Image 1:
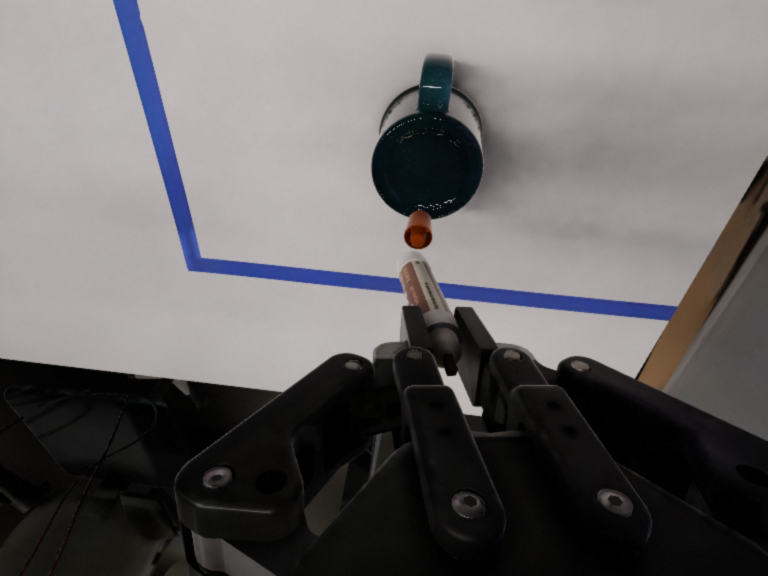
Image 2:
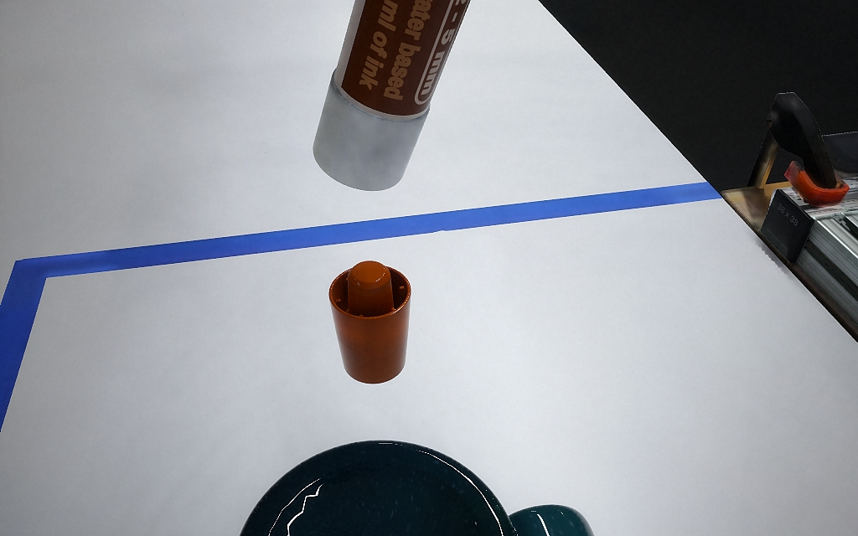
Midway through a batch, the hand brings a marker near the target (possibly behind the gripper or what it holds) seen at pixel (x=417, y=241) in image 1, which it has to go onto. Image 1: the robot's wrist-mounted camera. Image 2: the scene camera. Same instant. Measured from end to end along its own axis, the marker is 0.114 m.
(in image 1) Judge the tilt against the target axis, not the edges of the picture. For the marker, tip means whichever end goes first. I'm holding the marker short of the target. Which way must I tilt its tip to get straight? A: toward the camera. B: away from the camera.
A
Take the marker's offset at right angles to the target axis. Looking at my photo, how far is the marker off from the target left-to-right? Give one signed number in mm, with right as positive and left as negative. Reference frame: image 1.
-2 mm
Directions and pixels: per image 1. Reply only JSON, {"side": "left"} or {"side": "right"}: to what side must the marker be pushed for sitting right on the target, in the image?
{"side": "right"}
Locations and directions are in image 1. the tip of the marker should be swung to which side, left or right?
right
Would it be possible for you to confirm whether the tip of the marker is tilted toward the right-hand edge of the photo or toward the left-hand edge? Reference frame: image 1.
It is tilted toward the left-hand edge.
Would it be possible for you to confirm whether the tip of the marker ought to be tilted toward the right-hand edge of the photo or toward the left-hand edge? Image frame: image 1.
It ought to be tilted toward the right-hand edge.
